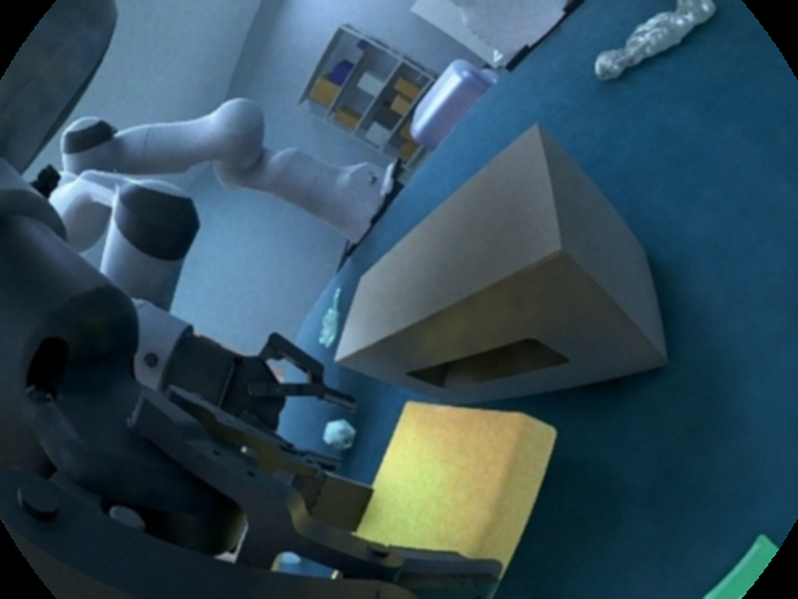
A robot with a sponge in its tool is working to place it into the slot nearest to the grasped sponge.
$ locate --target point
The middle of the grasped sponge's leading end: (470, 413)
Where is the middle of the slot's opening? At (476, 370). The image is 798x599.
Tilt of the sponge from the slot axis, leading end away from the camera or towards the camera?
towards
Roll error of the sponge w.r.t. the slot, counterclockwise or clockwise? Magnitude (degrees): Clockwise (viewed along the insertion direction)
0 degrees
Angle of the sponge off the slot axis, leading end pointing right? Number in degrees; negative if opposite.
9
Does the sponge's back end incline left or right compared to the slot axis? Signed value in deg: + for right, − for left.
-9
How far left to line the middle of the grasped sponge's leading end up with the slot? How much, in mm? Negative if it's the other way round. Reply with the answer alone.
0
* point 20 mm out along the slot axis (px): (469, 420)
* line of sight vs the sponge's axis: 82 degrees
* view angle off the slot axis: 71 degrees
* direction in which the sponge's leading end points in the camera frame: [0.35, -0.85, 0.40]
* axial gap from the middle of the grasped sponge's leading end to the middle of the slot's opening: 17 mm
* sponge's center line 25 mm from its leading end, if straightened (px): (459, 479)
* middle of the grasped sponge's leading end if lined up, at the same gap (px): (470, 413)
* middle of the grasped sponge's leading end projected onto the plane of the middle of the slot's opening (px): (477, 370)
